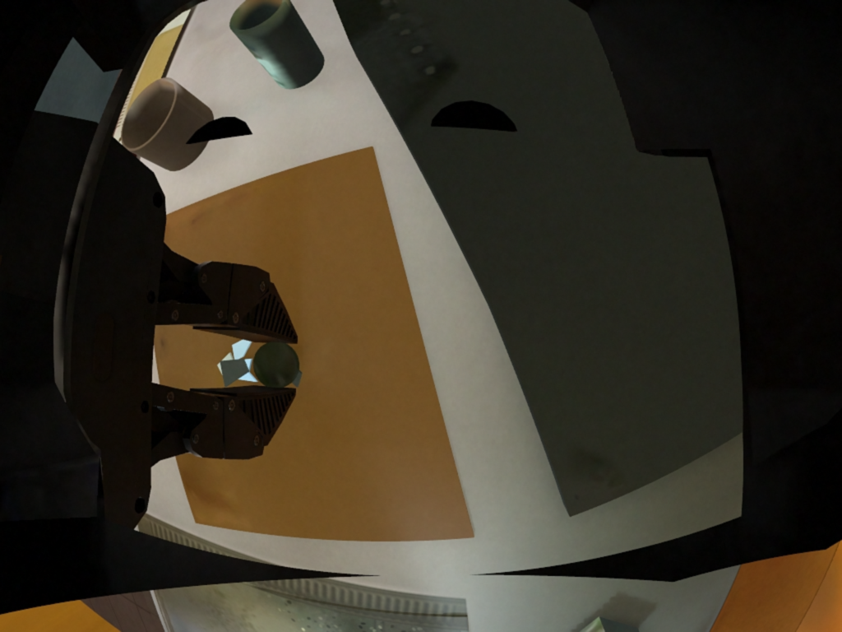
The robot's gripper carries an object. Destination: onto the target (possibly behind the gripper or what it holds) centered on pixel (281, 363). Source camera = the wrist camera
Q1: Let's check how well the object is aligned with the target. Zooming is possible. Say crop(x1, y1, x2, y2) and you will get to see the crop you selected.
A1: crop(220, 310, 320, 410)
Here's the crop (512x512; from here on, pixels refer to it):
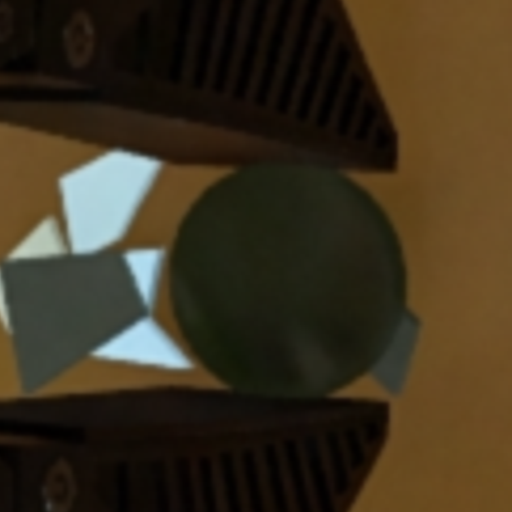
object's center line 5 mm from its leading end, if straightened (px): [274, 282]
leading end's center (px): [296, 278]
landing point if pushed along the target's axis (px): [317, 274]
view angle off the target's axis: 29°
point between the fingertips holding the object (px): [278, 281]

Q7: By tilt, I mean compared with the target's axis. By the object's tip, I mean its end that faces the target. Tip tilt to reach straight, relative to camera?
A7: 11° toward the camera.

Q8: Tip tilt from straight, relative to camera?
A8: 11° away from the camera.
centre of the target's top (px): [314, 275]
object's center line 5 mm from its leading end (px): [282, 283]
